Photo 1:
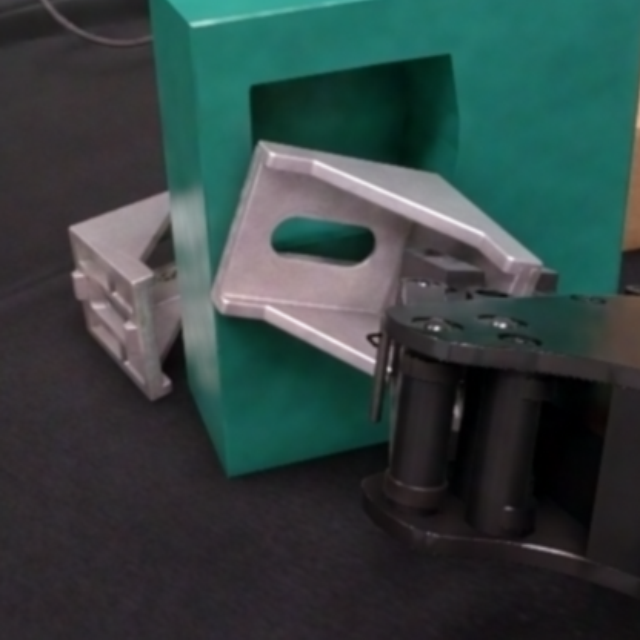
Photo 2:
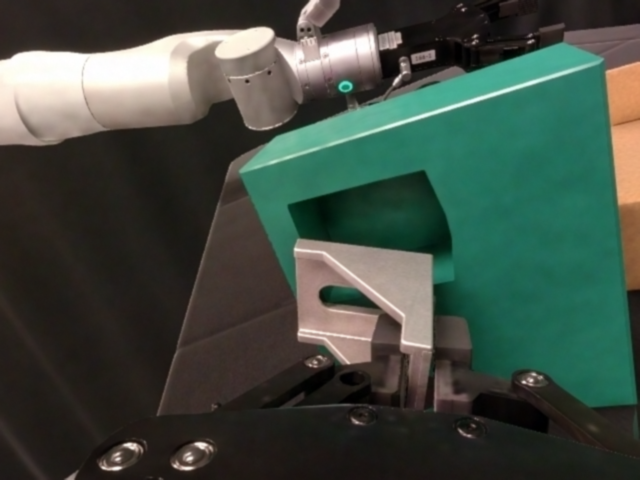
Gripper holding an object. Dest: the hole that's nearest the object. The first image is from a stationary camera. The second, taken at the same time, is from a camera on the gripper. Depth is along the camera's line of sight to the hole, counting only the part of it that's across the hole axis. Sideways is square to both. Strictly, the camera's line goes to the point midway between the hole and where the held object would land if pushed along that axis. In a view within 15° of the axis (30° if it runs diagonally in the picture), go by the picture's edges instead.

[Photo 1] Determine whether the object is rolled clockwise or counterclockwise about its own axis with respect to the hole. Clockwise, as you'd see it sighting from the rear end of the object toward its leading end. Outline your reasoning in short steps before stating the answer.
Across its leading end, its midline runs from [317, 247] to [329, 212]
Matched to the hole, that would run from [323, 247] to [322, 212]
So it's rolled about 20° clockwise
=> clockwise
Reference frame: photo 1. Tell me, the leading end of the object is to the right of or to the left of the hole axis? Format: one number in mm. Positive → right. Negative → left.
-15.2
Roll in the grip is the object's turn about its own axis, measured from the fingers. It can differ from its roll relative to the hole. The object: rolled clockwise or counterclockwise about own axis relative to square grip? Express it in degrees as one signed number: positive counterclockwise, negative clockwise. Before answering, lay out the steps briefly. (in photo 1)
Across its leading end, its midline runs from [317, 247] to [329, 212]
Square in the fingers, that would run from [319, 247] to [327, 212]
So it's rolled about 5° clockwise
=> -5
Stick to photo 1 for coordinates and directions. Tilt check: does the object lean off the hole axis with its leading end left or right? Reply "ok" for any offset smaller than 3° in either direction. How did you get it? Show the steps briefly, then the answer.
Leading end at [323, 230]
20 mm back along its center line: [360, 278]
If it were straight, that would be at [361, 277]
The difference has a component of 0.9 px left
At about 5.43 px/mm, that's 0.9 / 5.43 = 0.2 mm
Its rear end leans asin(0.2 / 20) = 1° that way, so its leading end points right
=> ok
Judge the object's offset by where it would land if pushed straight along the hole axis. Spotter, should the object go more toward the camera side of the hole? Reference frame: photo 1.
Yes
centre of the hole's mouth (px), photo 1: [357, 153]
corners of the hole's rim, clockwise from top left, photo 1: [248, 85], [461, 49], [456, 214], [258, 253]
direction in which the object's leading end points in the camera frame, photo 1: [-0.22, -0.42, 0.88]
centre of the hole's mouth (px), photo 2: [374, 242]
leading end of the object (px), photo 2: [364, 290]
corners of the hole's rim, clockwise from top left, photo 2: [285, 204], [432, 165], [463, 279], [327, 303]
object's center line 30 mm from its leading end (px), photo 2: [348, 357]
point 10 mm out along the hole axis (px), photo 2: [370, 259]
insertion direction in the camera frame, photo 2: [0.22, -0.47, 0.85]
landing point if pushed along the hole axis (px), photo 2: [364, 289]
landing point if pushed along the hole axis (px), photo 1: [322, 228]
